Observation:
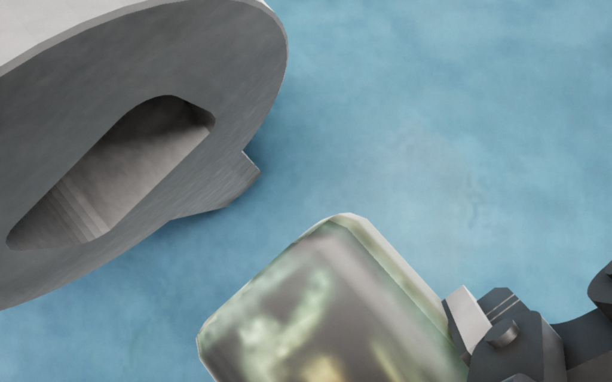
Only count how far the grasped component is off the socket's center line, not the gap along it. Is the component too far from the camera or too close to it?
Too close to the camera, by 3 mm.
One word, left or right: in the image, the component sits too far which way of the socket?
right
